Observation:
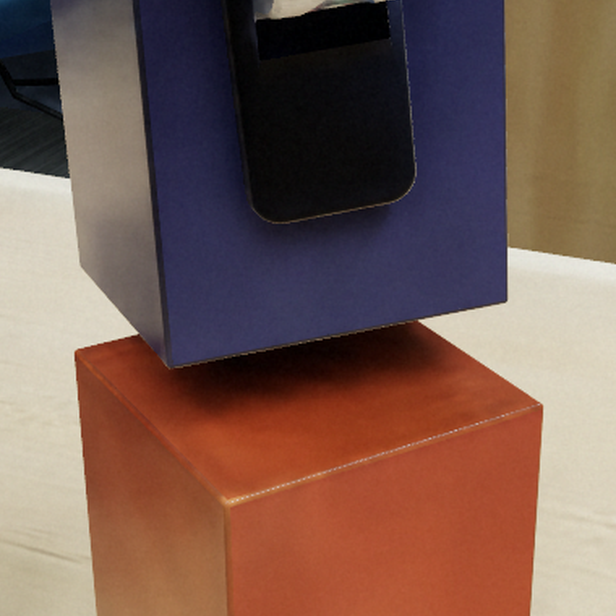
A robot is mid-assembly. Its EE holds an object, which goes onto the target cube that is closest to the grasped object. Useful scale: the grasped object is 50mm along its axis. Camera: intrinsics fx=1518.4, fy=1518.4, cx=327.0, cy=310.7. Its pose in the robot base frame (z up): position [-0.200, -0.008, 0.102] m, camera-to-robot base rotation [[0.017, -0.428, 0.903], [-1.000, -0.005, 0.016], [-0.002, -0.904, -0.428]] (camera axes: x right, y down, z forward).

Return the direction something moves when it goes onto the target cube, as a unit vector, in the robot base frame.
[0.00, 0.00, -1.00]
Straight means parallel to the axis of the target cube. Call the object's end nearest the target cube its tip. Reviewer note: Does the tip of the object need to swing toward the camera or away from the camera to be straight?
The tip needs to swing 6° away from the camera.
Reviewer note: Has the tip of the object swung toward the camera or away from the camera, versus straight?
The tip has swung 6° toward the camera.
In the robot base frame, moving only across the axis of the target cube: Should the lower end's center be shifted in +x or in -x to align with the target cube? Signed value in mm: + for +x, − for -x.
-12
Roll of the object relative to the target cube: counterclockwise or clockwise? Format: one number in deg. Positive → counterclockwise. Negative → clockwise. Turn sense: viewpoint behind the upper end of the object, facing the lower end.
-8
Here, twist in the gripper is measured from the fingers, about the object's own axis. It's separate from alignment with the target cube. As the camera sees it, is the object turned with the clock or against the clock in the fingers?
against
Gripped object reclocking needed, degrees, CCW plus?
-6°
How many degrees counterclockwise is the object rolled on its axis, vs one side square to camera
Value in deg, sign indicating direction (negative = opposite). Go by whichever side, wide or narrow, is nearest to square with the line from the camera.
19
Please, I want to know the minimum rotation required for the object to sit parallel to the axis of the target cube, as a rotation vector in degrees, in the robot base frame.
[3, -6, 0]
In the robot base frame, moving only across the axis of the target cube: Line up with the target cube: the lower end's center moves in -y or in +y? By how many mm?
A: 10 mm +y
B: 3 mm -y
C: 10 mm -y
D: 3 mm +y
B
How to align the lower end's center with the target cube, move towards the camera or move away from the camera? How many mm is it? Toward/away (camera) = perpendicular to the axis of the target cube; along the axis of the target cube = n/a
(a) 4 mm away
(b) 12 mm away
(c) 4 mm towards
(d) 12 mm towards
d
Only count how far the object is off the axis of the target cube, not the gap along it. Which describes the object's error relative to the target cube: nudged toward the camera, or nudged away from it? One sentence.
It's nudged away from the camera.
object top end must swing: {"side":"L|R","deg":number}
{"side":"R","deg":3}
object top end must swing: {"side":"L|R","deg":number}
{"side":"R","deg":3}
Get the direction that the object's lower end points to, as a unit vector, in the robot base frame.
[-0.10, -0.05, -0.99]
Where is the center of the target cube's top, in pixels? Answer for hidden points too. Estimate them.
(300, 374)
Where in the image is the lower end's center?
(282, 285)
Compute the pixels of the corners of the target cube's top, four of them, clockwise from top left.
(70, 347), (358, 276), (548, 404), (224, 505)
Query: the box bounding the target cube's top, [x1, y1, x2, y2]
[70, 276, 548, 505]
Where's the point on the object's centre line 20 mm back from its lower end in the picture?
(273, 154)
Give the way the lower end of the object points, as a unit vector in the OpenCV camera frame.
[0.05, 0.94, 0.34]
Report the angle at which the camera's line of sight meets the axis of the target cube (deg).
62
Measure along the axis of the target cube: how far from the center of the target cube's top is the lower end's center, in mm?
9 mm
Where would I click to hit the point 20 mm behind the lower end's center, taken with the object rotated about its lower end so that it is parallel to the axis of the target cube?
(280, 157)
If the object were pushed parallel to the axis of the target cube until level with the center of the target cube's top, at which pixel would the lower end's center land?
(283, 337)
